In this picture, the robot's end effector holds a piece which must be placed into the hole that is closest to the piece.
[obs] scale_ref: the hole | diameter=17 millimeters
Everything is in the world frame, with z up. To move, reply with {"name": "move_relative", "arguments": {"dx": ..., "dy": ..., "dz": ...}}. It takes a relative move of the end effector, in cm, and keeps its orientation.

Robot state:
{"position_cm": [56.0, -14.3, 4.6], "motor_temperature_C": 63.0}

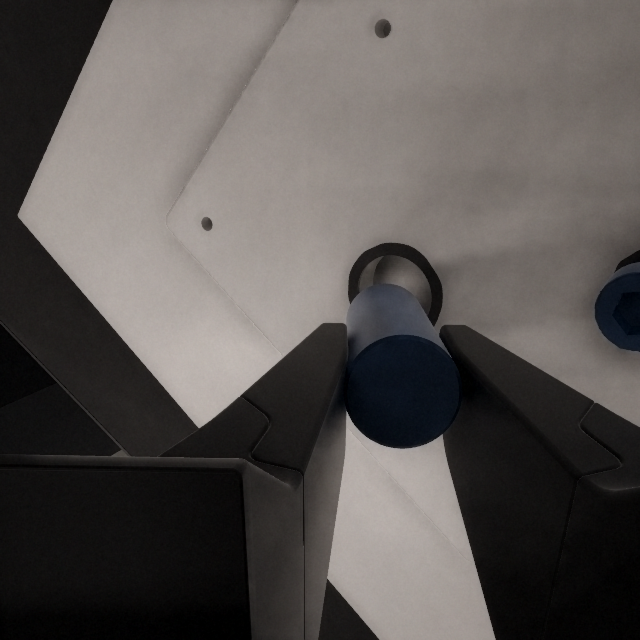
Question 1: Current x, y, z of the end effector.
[56.0, -14.3, 4.6]
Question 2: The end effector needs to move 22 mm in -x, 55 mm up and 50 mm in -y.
{"name": "move_relative", "arguments": {"dx": -2.2, "dy": -5.0, "dz": 5.5}}
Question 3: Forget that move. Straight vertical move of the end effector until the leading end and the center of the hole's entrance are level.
{"name": "move_relative", "arguments": {"dx": 0.0, "dy": 0.0, "dz": -0.6}}
